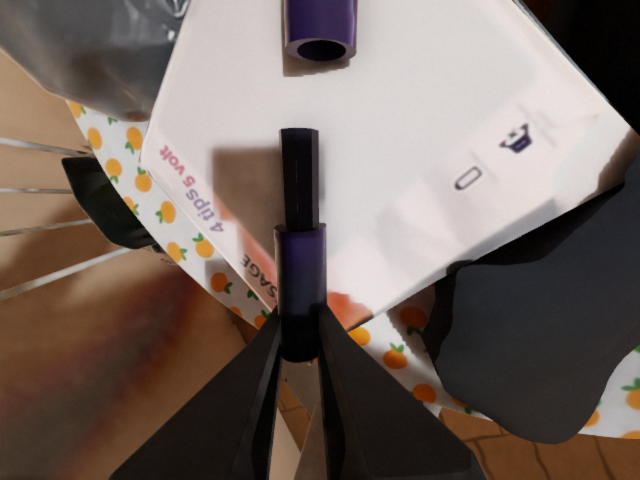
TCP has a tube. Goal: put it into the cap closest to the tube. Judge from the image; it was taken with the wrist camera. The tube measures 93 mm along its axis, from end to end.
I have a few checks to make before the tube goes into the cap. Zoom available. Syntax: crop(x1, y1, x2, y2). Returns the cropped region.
crop(140, 0, 450, 310)
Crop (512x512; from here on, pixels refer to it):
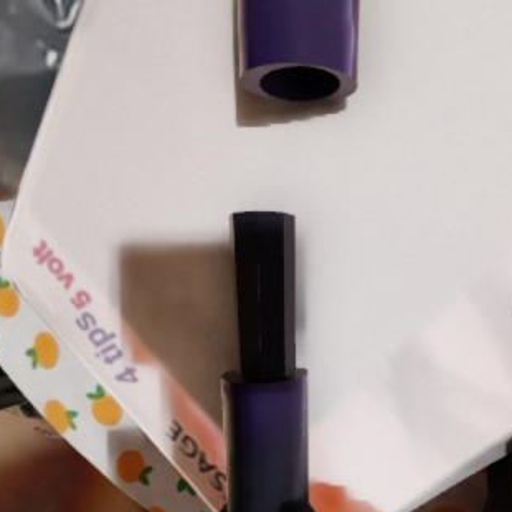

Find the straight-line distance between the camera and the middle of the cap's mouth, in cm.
8.7 cm

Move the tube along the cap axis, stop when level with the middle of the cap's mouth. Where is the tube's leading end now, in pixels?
(258, 93)

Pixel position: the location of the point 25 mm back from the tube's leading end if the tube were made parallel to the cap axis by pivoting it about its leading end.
(265, 335)

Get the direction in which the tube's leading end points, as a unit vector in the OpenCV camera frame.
[0.00, -0.95, -0.31]

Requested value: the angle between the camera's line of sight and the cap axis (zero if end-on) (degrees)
70

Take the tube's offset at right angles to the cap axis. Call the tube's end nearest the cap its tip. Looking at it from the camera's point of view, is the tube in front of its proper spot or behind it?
behind

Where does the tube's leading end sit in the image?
(261, 215)

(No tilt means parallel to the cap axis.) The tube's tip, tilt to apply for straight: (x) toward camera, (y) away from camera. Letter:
x

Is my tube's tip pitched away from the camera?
Yes.

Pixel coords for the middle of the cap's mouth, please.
(299, 84)
